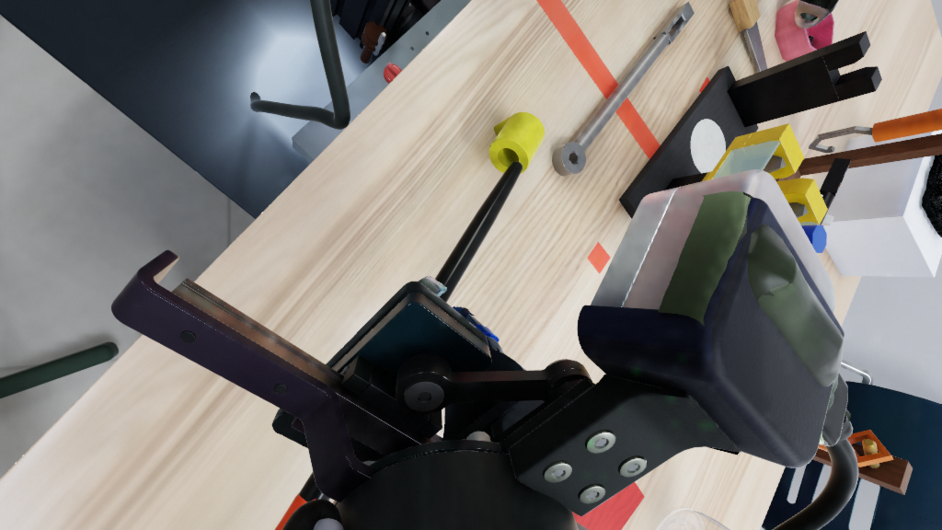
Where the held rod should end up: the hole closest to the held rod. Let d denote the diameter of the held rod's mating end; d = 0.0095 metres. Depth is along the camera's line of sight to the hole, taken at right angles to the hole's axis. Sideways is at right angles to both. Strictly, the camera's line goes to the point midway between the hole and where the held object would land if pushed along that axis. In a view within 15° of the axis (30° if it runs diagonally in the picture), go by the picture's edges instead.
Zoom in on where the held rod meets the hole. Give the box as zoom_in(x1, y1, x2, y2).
zoom_in(470, 110, 570, 210)
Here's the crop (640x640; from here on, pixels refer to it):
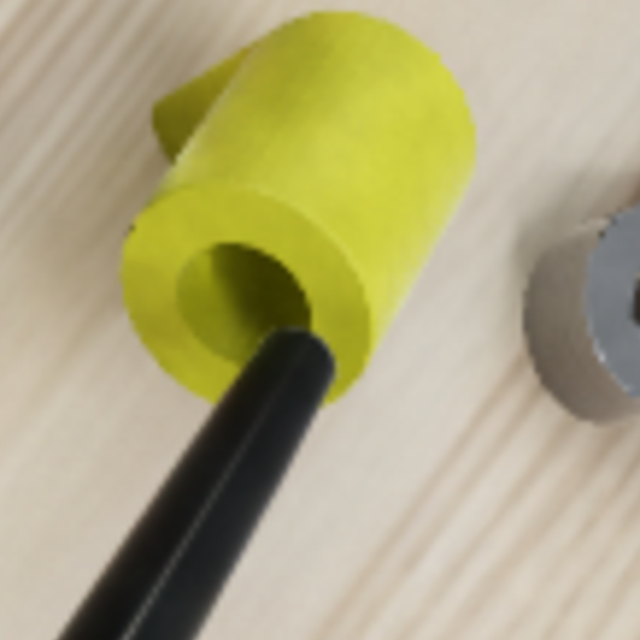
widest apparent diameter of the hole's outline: 146 px
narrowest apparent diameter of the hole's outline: 113 px
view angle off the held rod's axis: 47°
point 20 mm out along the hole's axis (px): (164,432)
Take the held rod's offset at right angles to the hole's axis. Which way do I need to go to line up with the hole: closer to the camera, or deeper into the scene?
Deeper into the scene.
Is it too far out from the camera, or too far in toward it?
Too far in toward the camera, 4.2 mm.
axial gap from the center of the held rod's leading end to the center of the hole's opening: 5.0 mm
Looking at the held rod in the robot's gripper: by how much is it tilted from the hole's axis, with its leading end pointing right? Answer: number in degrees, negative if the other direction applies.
0
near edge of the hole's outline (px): (273,256)
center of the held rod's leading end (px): (305,349)
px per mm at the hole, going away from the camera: 7.9
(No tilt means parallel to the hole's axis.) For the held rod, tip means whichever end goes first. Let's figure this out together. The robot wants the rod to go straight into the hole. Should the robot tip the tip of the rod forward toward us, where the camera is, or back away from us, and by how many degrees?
Back away from us, 5 degrees.
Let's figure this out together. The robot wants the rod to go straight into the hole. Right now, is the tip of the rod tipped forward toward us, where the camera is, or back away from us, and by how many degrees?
Forward toward us, 5 degrees.
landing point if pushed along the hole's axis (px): (323,318)
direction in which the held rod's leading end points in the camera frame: [0.45, -0.77, 0.45]
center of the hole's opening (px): (243,306)
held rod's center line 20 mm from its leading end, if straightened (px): (227,480)
